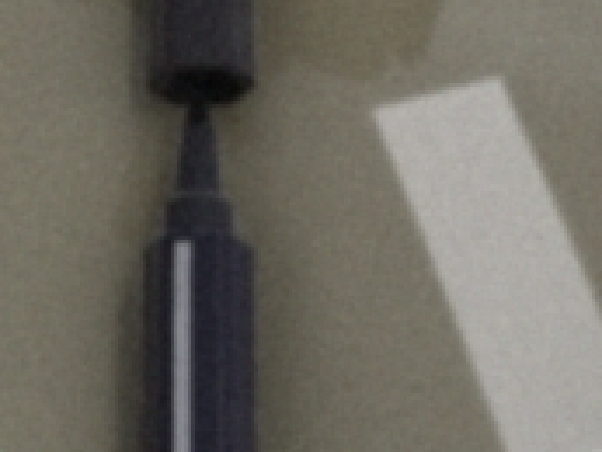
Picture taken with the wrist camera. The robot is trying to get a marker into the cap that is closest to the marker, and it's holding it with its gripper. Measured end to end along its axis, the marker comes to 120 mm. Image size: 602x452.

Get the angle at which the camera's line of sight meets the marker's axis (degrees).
61
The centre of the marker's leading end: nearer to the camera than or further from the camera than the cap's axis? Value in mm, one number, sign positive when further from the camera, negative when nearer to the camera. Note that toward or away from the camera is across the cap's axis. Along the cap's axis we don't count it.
-1
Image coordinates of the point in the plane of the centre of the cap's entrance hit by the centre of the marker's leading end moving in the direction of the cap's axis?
(198, 83)
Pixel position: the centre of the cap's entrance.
(201, 86)
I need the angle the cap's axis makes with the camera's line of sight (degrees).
62
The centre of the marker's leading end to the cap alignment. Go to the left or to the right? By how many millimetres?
0 mm
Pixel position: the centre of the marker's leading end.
(198, 91)
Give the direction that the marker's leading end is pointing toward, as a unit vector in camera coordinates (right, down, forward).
[-0.01, -0.97, 0.22]
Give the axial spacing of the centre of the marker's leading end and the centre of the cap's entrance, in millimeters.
1
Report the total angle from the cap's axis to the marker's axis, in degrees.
2
